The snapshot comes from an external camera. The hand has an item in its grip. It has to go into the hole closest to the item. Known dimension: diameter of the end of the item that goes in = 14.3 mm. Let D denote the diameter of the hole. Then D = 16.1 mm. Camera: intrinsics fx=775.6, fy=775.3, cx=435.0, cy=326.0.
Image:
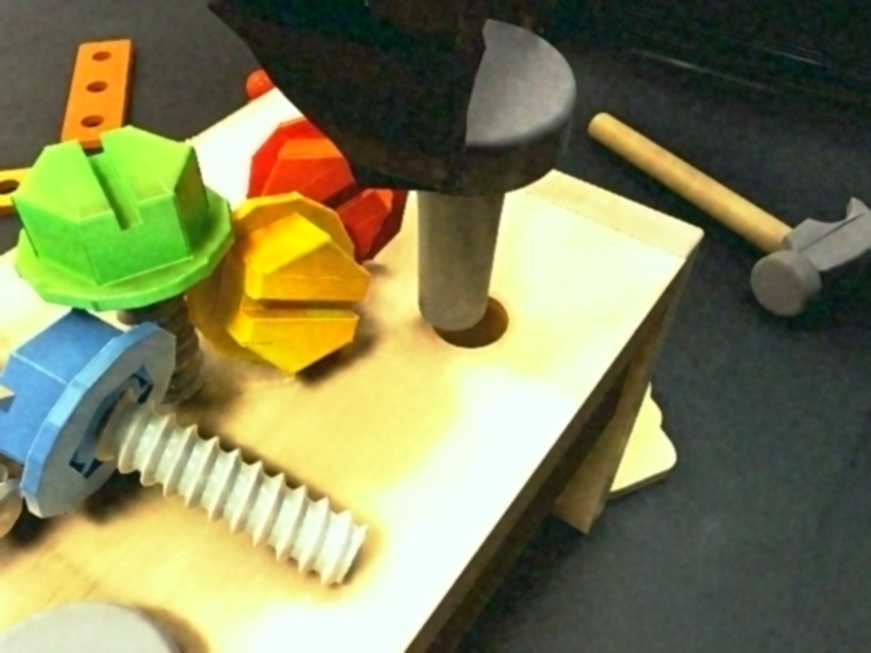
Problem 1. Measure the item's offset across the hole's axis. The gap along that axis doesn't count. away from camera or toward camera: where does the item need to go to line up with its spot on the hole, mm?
toward camera, 0.7 mm
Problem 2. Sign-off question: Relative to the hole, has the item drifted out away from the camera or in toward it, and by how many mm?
Out away from the camera, 0.7 mm
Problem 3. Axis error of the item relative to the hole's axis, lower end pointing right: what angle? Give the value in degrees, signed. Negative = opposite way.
-1
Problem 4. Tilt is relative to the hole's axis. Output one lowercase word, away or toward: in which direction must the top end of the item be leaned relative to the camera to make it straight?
away
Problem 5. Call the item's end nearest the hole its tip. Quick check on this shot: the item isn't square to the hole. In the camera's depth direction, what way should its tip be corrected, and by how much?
Toward the camera, 6°
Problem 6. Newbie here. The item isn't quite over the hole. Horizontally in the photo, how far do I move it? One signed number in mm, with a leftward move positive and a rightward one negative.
-3.7 mm
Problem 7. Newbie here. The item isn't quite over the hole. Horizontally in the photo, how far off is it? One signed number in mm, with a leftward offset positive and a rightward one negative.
+3.7 mm
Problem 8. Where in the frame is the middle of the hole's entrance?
(469, 318)
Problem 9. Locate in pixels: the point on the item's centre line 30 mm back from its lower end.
(460, 196)
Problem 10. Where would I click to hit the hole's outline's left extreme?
(430, 316)
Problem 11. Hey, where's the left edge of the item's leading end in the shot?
(418, 301)
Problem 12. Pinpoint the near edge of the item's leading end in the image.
(450, 331)
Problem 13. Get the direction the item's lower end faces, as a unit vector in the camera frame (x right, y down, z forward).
[-0.03, 0.60, 0.80]
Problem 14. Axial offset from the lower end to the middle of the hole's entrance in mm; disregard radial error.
3.4 mm
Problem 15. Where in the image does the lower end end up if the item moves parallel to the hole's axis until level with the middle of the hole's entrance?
(451, 315)
